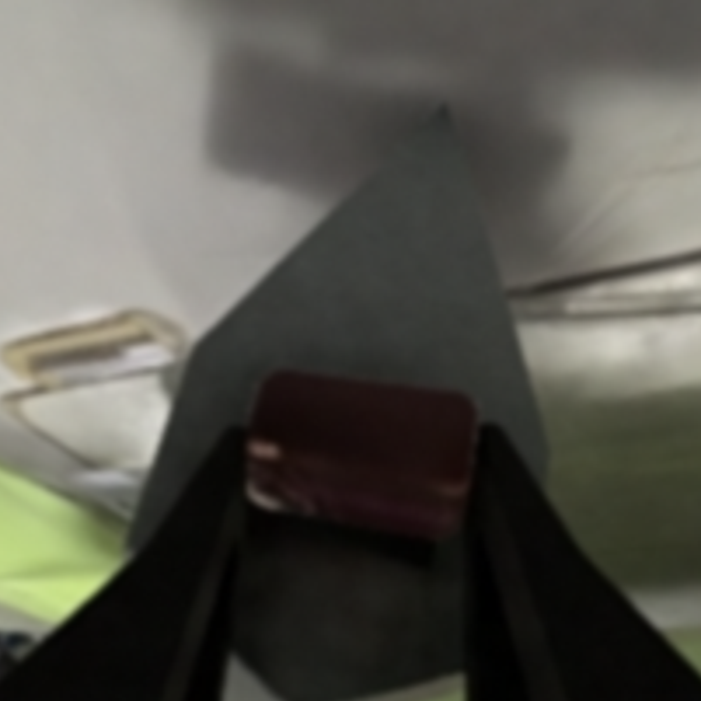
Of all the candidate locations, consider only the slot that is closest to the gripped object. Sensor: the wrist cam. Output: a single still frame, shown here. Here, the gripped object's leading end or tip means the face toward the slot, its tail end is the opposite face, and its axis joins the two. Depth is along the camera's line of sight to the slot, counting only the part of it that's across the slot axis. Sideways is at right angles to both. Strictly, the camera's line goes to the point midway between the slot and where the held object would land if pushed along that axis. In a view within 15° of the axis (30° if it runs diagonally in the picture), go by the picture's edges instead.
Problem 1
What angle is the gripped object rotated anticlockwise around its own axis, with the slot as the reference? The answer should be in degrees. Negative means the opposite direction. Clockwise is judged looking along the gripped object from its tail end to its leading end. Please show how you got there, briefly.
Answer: Across its leading end, its midline runs from [259, 467] to [460, 500]
Matched to the slot, that would run from [260, 466] to [460, 501]
So it's rolled about 1° anticlockwise
Final answer: 1

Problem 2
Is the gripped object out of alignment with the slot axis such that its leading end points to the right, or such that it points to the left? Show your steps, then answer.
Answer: Leading end at [358, 484]
20 mm back along its center line: [347, 427]
If it were straight, that would be at [388, 431]
The difference has a component of 37.9 px to the left
At about 7.45 px/mm, that's 37.9 / 7.45 = 5.1 mm
Its tail end leans asin(5.1 / 20) = 15° that way, so its leading end points to the right
Final answer: right

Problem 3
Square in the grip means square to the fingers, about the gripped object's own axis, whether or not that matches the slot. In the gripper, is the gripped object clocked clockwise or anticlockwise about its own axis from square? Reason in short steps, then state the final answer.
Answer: Across its leading end, its midline runs from [259, 467] to [460, 500]
Square in the fingers, that would run from [257, 481] to [462, 485]
So it's rolled about 9° clockwise
Final answer: clockwise

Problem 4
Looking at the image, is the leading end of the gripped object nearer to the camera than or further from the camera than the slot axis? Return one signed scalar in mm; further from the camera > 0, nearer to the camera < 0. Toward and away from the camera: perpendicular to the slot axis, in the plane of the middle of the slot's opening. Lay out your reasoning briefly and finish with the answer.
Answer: Leading end at [358, 484], slot at [351, 497]
Gap along the axis ≈ 5.1 mm
Pushed straight in, it lands at [352, 495]
Its miss has a component of 2.1 px further from the camera
Scale that way ≈ 5.9 px/mm
Offset = 2.1 / 5.9 = 0.4 mm
Final answer: 0.4
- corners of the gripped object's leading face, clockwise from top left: [271, 425], [468, 457], [452, 545], [248, 509]
